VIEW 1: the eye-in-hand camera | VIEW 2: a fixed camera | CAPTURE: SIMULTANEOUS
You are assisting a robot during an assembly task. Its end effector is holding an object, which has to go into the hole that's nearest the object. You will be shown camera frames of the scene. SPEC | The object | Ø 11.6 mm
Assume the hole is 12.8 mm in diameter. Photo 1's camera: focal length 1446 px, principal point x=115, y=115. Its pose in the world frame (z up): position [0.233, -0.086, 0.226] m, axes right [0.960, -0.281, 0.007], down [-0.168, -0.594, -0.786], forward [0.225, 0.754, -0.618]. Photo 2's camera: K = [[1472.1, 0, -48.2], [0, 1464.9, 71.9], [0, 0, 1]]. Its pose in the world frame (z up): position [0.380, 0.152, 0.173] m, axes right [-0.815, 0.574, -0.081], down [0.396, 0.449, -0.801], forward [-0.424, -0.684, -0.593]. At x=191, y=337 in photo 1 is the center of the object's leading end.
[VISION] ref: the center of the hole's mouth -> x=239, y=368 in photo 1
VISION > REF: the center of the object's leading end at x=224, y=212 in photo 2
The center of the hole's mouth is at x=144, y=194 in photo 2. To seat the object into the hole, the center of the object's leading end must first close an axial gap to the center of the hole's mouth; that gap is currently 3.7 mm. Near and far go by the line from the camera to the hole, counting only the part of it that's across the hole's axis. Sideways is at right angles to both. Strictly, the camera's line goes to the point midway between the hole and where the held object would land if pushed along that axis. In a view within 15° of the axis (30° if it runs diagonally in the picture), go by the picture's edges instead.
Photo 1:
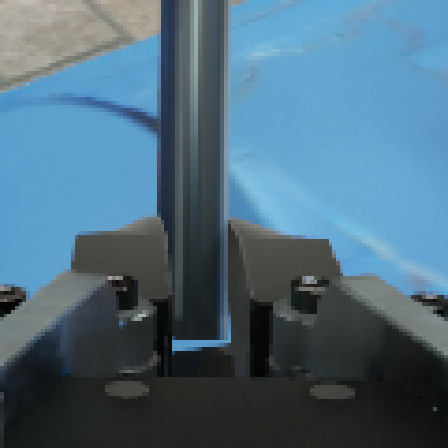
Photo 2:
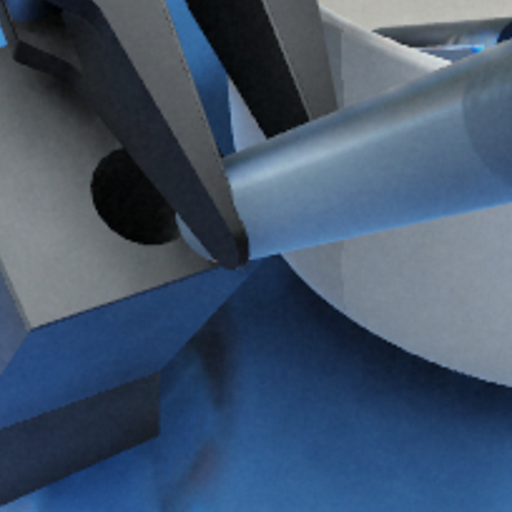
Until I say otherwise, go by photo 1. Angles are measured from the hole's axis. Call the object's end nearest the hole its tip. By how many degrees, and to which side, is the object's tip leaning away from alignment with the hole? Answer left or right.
7 degrees, left
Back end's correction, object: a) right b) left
b
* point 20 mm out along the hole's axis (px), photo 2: x=201, y=112
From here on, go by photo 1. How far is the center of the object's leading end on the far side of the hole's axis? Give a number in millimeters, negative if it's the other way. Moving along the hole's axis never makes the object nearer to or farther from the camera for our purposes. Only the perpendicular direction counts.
5.6
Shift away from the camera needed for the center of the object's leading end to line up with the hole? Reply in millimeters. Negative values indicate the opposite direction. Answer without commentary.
-5.6
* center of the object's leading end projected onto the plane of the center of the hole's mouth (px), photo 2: x=213, y=225
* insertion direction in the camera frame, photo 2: [-0.19, 0.51, 0.84]
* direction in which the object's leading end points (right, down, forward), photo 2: [-0.15, 0.20, 0.97]
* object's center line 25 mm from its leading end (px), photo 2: x=310, y=185
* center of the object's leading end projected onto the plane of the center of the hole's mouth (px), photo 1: x=193, y=359
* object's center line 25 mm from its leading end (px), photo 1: x=193, y=179
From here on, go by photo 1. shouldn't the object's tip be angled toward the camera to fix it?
no
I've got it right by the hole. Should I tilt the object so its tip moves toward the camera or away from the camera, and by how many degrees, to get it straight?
Tip away from the camera, 18°
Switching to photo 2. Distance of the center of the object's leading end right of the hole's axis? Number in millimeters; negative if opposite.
8.5
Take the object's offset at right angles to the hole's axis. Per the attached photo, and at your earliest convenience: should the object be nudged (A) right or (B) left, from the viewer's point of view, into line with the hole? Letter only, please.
B
